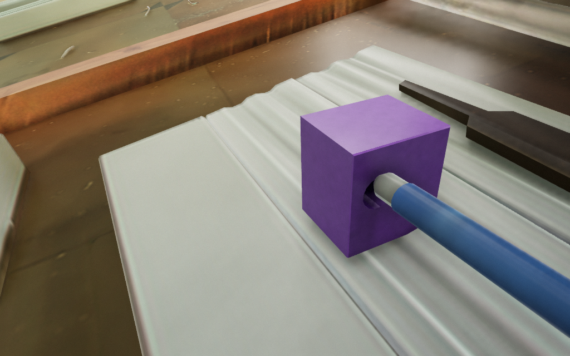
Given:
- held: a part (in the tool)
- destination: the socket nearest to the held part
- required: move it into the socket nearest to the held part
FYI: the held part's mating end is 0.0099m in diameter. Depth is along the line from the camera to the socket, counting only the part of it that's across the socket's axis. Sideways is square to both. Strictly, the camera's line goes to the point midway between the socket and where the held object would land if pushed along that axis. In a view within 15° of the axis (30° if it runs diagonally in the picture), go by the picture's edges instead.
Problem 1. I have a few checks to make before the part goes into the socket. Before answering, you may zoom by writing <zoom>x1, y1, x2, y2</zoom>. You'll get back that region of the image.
<zoom>320, 120, 470, 270</zoom>
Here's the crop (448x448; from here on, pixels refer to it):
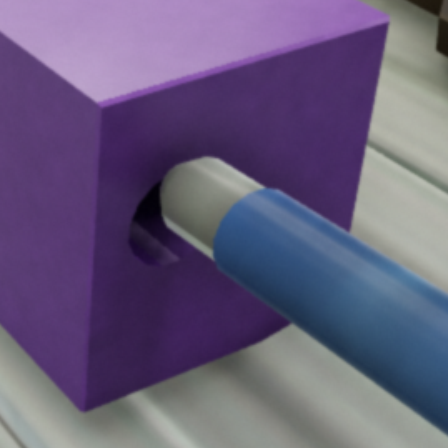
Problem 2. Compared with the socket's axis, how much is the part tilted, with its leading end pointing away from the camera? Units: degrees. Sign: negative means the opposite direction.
+3
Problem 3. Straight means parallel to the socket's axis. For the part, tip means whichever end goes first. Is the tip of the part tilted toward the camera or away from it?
away
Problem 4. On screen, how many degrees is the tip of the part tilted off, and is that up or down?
3°, down
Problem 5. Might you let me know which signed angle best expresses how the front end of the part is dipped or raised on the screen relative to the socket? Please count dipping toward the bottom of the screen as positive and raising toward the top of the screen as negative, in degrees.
+3°
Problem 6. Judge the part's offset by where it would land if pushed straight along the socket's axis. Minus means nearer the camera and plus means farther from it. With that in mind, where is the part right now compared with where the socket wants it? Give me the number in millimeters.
-5.6 mm
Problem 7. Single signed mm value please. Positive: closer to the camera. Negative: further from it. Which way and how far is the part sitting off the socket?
5.6
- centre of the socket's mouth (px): (176, 217)
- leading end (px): (179, 184)
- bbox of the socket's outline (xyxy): [128, 167, 222, 265]
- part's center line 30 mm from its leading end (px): (388, 323)
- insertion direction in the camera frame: [-0.45, -0.46, 0.77]
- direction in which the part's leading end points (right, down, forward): [-0.44, -0.40, 0.81]
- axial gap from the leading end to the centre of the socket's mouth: 2.1 mm
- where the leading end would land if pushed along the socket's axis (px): (167, 175)
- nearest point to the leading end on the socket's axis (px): (187, 226)
